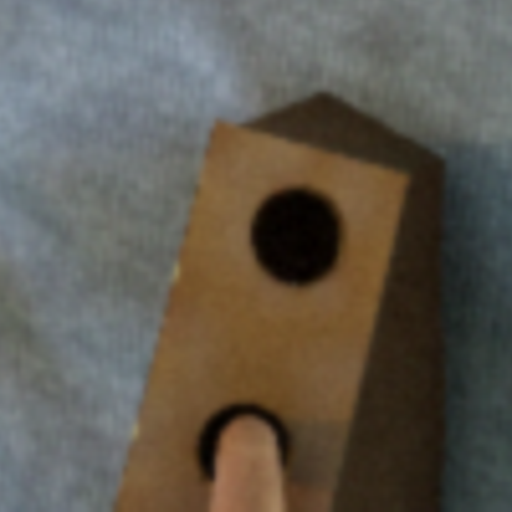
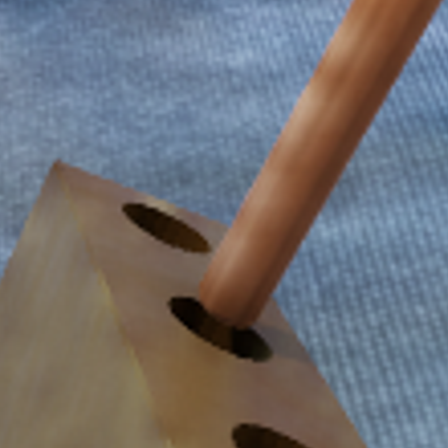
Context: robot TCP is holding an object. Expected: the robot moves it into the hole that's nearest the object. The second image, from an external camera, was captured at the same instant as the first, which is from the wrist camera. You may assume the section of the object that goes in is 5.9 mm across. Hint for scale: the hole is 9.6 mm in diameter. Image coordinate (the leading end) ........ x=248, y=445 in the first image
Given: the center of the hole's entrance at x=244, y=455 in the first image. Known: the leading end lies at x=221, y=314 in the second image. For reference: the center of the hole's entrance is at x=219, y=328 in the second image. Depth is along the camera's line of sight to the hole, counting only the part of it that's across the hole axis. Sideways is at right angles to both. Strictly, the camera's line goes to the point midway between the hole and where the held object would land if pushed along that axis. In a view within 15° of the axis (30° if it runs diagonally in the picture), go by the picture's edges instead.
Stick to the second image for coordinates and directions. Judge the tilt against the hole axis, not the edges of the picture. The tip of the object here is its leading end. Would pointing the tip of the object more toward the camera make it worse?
No
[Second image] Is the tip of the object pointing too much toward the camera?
No
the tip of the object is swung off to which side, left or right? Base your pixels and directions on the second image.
left
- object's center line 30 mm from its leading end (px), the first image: x=247, y=497
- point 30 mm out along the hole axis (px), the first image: x=247, y=477
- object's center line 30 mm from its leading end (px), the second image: x=382, y=26
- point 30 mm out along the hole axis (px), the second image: x=366, y=27
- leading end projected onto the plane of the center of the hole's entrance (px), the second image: x=217, y=322
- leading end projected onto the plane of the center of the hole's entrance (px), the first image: x=248, y=444
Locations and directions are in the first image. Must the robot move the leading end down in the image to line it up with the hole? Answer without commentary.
yes
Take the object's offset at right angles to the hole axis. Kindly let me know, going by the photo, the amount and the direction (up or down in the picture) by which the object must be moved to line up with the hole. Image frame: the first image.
Down, 1.0 mm
